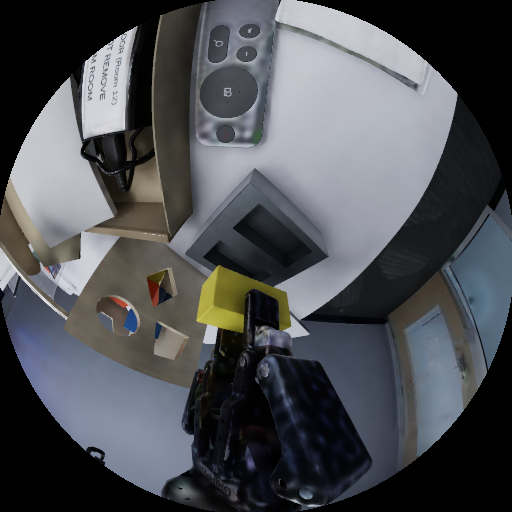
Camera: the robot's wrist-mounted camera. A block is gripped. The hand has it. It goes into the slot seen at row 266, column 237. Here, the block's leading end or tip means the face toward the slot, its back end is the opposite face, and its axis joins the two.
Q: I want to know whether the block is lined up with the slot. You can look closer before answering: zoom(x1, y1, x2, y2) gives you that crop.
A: zoom(160, 180, 340, 360)
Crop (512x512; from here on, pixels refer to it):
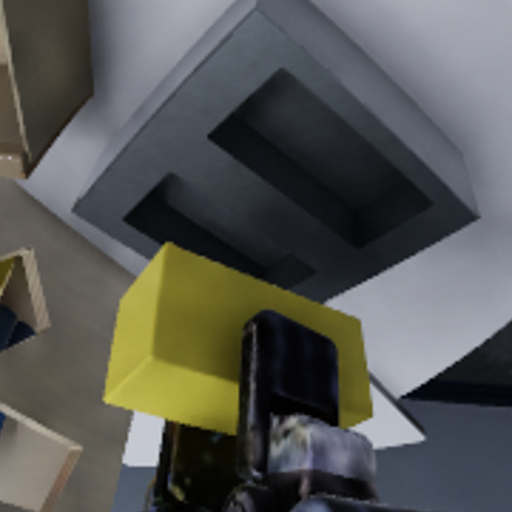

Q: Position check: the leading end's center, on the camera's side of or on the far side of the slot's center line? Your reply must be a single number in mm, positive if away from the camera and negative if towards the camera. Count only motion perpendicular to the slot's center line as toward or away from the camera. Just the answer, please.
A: -13.7

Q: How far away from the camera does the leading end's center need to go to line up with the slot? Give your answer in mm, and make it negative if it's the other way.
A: 13.7

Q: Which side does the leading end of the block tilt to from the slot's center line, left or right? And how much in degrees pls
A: Left, 7 degrees

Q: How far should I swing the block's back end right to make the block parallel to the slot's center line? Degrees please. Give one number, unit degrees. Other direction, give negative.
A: -7

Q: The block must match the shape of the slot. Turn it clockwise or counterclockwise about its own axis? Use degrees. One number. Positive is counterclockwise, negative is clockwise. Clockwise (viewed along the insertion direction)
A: -7

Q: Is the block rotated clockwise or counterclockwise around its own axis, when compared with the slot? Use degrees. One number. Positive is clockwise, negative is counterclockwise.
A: -7

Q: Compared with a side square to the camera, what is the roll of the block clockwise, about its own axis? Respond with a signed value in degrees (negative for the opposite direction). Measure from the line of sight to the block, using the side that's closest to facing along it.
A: 32

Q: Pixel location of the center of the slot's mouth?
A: x=220, y=246

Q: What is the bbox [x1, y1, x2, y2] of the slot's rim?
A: [121, 170, 319, 305]

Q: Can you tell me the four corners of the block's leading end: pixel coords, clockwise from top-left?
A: x=166, y=240, x=361, y=317, x=299, y=359, x=119, y=299

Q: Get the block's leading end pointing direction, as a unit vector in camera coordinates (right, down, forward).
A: [-0.02, -0.72, 0.69]

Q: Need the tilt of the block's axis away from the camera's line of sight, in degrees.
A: 57 degrees

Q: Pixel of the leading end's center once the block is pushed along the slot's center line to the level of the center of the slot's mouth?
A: x=257, y=224

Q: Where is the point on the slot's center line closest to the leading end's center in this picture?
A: x=202, y=329
